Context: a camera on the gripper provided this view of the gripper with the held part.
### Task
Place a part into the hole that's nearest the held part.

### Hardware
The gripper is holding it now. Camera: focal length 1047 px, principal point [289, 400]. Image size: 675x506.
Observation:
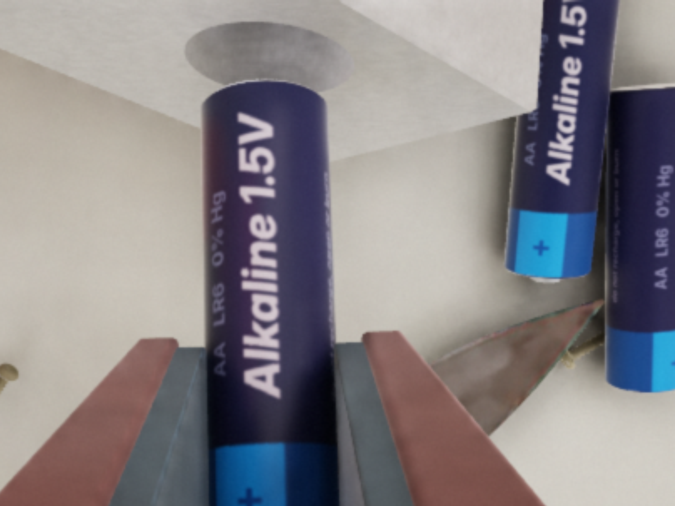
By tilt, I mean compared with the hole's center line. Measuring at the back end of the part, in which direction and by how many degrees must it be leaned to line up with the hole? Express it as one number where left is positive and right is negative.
+6.3°
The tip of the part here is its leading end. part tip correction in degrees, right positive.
6.3
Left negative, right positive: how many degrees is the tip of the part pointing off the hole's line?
-6.3°
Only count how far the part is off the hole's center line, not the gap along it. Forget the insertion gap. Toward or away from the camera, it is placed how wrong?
Too far away from the camera
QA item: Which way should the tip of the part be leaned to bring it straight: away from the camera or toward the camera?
The tip should be leaned 2.9° toward the camera.
